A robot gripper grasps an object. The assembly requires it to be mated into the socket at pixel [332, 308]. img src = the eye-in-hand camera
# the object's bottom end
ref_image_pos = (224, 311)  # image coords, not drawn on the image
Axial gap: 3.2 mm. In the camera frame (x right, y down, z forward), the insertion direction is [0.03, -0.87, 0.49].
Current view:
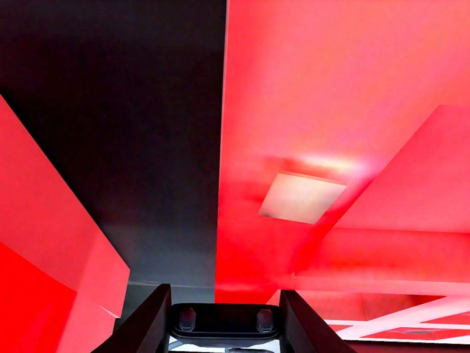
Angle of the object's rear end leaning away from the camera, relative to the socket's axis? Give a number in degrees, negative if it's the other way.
1
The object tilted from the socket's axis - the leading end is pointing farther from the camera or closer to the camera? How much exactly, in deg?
1 deg closer
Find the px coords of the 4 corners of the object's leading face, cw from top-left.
(165, 301), (286, 303), (267, 319), (178, 317)
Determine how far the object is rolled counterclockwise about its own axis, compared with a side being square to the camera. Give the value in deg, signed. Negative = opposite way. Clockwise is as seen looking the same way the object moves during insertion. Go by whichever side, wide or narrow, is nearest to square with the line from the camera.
-1
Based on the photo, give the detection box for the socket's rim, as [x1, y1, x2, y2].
[255, 287, 449, 321]
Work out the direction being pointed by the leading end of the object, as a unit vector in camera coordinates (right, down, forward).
[0.01, -0.88, 0.47]
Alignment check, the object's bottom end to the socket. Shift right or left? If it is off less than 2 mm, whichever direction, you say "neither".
Right
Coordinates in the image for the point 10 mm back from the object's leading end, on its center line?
(223, 345)
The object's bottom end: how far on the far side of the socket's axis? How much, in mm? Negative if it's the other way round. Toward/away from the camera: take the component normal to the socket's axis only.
-10.7
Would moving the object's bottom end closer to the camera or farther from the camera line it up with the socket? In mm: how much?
10.7 mm farther
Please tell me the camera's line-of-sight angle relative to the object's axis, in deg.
83
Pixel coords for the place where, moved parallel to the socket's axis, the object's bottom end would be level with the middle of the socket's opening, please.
(225, 301)
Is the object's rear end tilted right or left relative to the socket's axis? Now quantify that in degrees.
1 deg right
